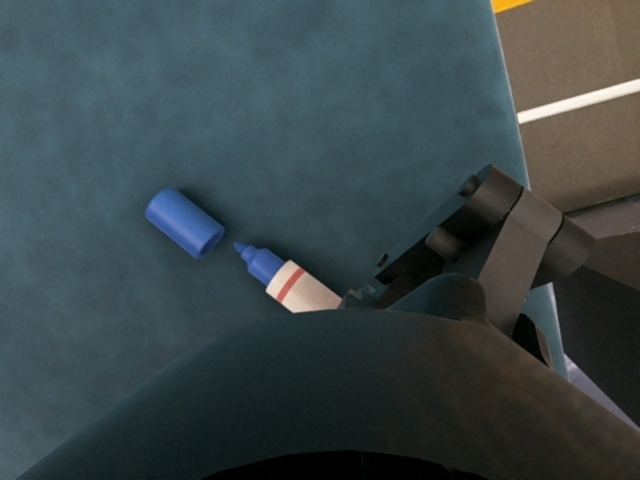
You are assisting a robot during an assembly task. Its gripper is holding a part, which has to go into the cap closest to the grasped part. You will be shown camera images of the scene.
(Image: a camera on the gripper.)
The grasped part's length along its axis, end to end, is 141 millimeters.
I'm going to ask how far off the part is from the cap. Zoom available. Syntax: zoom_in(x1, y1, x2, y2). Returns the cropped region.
zoom_in(170, 190, 290, 310)
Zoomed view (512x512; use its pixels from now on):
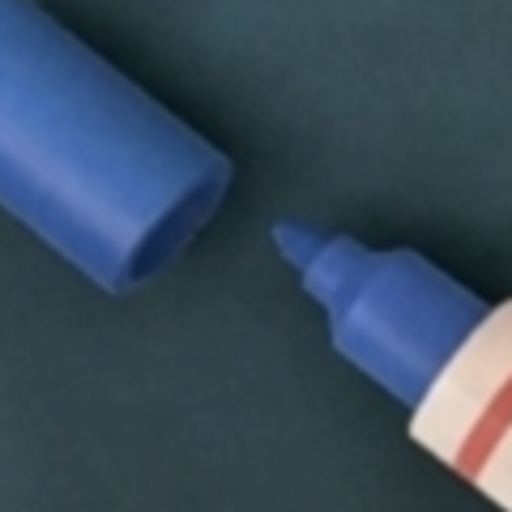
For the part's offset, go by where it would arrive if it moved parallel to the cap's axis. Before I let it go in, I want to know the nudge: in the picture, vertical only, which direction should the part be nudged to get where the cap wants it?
Down
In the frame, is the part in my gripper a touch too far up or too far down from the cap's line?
up
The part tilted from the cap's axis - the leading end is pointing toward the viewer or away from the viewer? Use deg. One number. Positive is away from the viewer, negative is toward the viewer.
6.9
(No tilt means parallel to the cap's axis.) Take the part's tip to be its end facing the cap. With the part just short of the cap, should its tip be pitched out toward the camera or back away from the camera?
Out toward the camera
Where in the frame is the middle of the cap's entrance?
[175, 229]
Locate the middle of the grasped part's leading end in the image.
[277, 224]
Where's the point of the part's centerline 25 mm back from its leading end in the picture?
[458, 362]
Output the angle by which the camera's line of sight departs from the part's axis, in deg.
73.0°
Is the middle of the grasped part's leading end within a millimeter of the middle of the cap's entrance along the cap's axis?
No
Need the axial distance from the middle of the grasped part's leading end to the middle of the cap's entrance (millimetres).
8.3 mm
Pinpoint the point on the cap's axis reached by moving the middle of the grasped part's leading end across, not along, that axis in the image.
[235, 278]
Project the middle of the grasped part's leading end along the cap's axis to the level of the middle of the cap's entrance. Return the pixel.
[217, 176]
